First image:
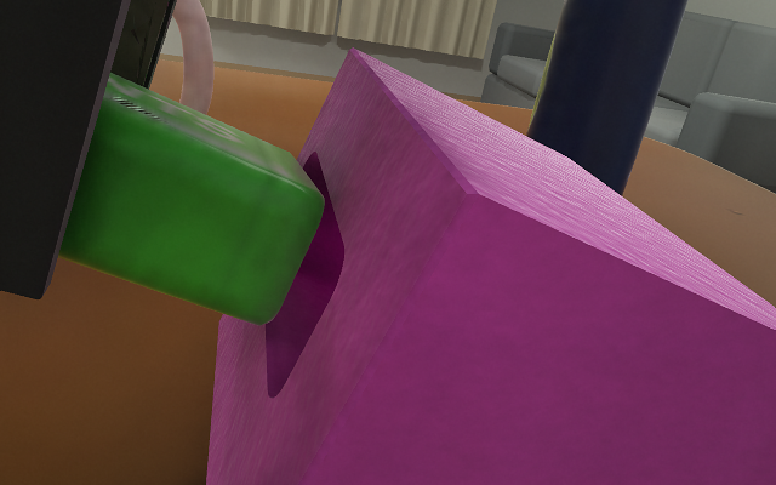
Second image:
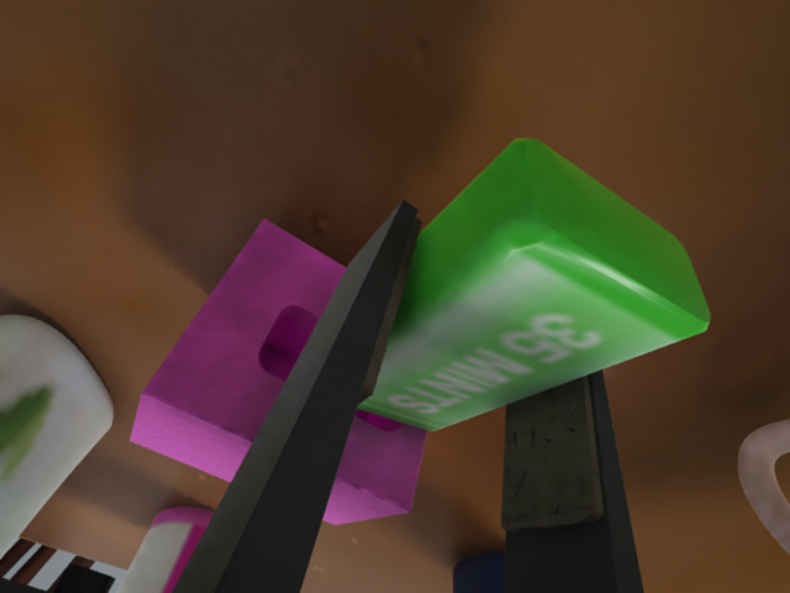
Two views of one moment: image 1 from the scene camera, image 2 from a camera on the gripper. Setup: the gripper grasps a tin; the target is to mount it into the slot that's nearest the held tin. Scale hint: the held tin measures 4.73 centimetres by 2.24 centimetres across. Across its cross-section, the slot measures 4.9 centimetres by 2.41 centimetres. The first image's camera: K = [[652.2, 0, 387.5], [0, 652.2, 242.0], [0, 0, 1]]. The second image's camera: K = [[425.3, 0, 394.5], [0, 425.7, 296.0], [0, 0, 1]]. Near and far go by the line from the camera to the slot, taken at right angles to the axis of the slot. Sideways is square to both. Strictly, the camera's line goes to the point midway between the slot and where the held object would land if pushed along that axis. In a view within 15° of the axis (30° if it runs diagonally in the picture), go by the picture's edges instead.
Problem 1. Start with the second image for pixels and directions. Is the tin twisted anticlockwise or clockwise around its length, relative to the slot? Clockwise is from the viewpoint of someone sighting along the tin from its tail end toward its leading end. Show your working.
Across its leading end, its midline runs from [375, 416] to [384, 350]
Matched to the slot, that would run from [370, 413] to [389, 352]
So it's rolled about 10° anticlockwise
Answer: Anticlockwise

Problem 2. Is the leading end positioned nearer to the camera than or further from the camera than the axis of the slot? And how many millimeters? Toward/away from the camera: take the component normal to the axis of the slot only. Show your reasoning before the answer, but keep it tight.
The second image: leading end at [380, 381], slot at [342, 368]
The first image: leading end at [283, 229], slot at [295, 255]
Let g be the gap along the axis, d the offset away from the second image's camera, and s the offset downward in the second image
s ≈ 10.2 mm
In the second image it looks 6.6 mm out along the axis: 0.53 g + 0.85 d - 0.06 s = 6.6
In the first image it looks 3.6 mm out along the axis: 0.97 g + 0.19 d + 0.13 s = 3.6
Solving: g = 0.8 mm, d = 8.0 mm
Answer: Further, 8.0 mm

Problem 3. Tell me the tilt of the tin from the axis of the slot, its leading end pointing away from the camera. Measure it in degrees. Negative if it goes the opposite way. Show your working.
Leading end at [380, 381]
50 mm back along its center line: [486, 316]
If it were straight, that would be at [484, 313]
The difference has a component of 0.1 px nearer to the camera
At about 2.74 px/mm, that's 0.1 / 2.74 = 0.0 mm
Its tail end leans asin(0.0 / 50) = 0° that way
Answer: 0

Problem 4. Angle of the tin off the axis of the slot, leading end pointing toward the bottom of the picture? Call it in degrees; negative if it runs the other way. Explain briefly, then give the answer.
Leading end at [380, 381]
50 mm back along its center line: [486, 316]
If it were straight, that would be at [484, 313]
The difference has a component of 3.4 px toward the bottom of the picture
At about 4.38 px/mm, that's 3.4 / 4.38 = 0.8 mm
Its tail end leans asin(0.8 / 50) = 1° that way, so its leading end points toward the top of the picture
Answer: -1

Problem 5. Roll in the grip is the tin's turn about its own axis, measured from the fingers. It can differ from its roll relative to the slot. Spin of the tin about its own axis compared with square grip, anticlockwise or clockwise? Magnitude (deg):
Anticlockwise, 10°

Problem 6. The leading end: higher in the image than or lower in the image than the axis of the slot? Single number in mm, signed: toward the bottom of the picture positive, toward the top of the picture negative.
10.2

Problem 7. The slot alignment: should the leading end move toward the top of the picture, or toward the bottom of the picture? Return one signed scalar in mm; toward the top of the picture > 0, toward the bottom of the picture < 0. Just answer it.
10.2
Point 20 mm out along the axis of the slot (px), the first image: [171, 209]
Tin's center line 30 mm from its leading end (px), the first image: [111, 160]
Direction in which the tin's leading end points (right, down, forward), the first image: [0.87, 0.36, 0.34]
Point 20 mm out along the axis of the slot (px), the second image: [373, 343]
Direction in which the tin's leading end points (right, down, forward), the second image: [-0.52, 0.45, 0.73]
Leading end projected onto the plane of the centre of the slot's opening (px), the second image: [379, 382]
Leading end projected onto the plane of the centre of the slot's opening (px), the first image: [287, 230]

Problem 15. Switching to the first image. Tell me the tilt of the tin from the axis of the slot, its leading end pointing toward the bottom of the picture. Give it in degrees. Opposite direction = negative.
1

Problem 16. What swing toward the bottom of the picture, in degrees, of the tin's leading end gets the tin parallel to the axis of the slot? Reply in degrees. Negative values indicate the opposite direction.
-1
